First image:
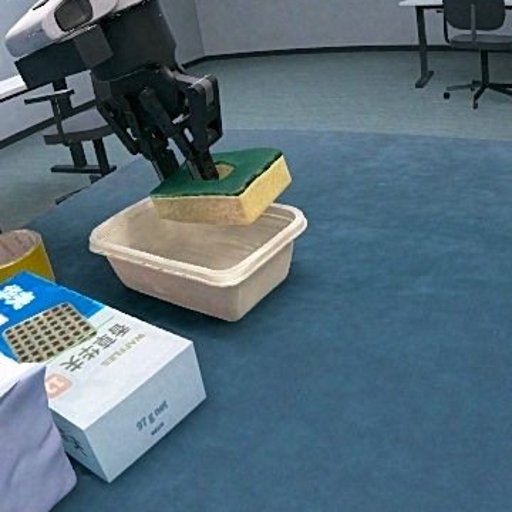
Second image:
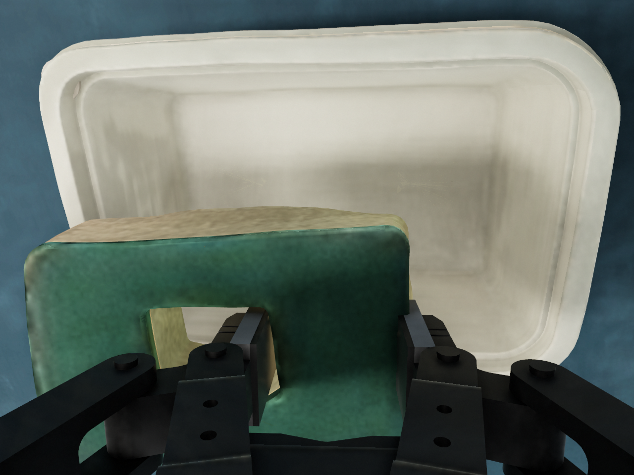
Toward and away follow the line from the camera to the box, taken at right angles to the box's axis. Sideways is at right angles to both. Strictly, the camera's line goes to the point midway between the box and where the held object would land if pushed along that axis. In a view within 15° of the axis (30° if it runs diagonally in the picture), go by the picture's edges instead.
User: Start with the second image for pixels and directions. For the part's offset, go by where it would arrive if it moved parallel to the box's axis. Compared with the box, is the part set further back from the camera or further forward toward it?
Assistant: Further back

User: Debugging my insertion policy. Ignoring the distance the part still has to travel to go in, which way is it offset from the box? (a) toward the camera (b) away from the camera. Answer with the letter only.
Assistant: b

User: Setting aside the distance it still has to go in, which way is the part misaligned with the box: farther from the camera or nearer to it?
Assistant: Farther

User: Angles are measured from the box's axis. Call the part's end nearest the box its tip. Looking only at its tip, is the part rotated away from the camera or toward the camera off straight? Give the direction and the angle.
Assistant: Away from the camera, 12.2°

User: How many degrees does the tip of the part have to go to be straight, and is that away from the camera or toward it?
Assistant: 12.2°, toward the camera

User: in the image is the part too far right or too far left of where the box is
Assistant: too far left

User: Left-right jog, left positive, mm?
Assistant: -8.3 mm

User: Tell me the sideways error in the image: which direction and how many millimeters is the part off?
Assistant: Left, 8.3 mm
